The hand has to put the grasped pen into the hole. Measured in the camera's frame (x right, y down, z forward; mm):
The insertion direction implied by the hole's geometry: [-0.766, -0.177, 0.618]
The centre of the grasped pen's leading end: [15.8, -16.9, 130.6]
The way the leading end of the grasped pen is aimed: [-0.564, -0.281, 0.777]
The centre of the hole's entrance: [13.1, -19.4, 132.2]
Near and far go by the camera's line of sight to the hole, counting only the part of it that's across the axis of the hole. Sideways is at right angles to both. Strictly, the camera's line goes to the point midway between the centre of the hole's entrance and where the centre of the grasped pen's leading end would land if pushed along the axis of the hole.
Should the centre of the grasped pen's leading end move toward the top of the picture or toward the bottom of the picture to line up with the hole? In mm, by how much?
up, 2 mm
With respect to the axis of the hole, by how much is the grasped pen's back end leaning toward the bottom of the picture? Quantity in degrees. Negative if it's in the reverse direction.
5.8
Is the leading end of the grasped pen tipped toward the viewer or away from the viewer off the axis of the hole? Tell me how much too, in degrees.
away, 14.8°
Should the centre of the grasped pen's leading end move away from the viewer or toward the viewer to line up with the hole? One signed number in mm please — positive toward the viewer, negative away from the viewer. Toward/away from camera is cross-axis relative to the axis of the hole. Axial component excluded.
0
